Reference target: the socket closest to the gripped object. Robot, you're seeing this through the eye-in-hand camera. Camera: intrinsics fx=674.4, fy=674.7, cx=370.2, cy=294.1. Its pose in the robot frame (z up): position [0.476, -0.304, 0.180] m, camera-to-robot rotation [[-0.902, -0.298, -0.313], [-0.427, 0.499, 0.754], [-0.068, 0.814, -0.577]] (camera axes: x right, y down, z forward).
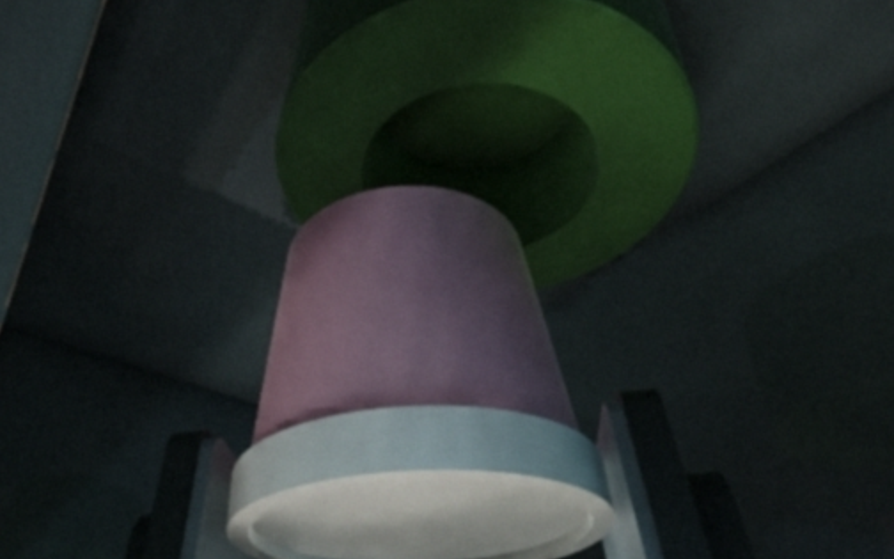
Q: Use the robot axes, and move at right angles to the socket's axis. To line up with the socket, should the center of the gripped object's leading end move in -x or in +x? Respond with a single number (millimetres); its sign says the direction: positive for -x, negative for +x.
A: +15
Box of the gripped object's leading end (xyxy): [287, 185, 521, 327]

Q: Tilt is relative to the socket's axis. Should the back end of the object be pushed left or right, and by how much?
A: Left, 5°

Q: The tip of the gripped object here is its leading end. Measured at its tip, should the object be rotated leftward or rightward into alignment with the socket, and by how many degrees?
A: Rightward, 5°
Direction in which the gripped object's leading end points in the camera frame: [-0.02, -0.82, 0.57]
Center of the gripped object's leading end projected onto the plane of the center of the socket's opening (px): (409, 167)

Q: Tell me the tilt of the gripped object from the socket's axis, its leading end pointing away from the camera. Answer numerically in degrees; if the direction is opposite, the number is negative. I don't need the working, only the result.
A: -1
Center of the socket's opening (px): (477, 180)

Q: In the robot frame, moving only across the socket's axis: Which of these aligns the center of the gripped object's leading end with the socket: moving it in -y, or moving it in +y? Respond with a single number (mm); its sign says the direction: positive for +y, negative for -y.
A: -4

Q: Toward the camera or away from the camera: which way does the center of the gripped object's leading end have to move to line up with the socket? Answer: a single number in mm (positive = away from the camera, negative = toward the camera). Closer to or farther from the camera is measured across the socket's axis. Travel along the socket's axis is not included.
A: +4

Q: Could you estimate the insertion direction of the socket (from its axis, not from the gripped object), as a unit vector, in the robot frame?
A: [0.00, 0.00, -1.00]
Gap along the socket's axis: 27 mm
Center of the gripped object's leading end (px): (404, 266)
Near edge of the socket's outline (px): (484, 82)
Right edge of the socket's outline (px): (598, 179)

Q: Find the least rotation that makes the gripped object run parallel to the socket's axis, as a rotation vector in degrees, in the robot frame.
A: [-1, 5, 0]

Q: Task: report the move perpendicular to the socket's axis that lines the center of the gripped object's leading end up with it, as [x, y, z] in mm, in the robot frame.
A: [-14.8, -3.8, 0.0]
